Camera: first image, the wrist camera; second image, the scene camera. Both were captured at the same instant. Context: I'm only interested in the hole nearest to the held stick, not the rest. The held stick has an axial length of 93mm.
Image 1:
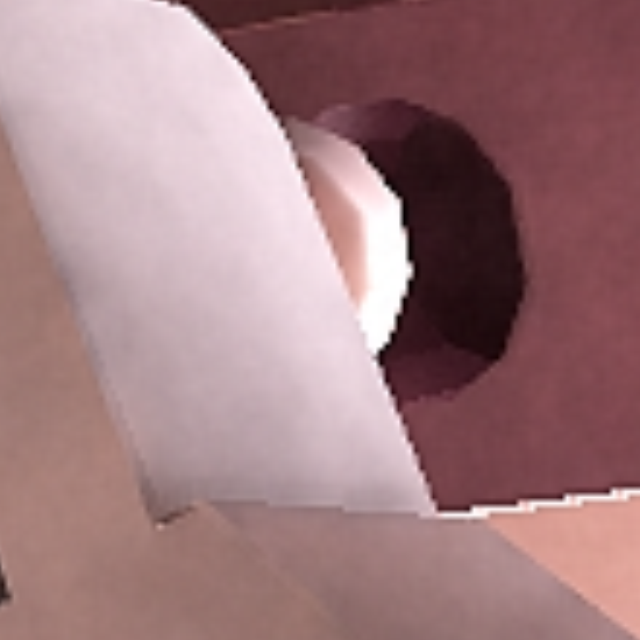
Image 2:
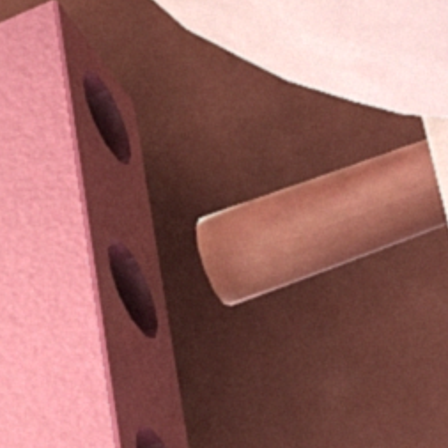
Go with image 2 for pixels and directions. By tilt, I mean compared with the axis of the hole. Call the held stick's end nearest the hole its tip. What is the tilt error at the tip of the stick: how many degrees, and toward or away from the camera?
2° away from the camera
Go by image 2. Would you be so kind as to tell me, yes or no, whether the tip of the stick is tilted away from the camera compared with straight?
Yes
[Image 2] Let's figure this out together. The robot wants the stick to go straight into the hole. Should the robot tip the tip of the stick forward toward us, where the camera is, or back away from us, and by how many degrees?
Forward toward us, 2 degrees.
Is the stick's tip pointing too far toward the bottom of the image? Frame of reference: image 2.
No
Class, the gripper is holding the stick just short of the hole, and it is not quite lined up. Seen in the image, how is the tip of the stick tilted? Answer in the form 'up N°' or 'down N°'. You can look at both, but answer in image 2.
up 3°
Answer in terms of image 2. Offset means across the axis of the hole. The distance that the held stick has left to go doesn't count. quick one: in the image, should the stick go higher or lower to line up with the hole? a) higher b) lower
a
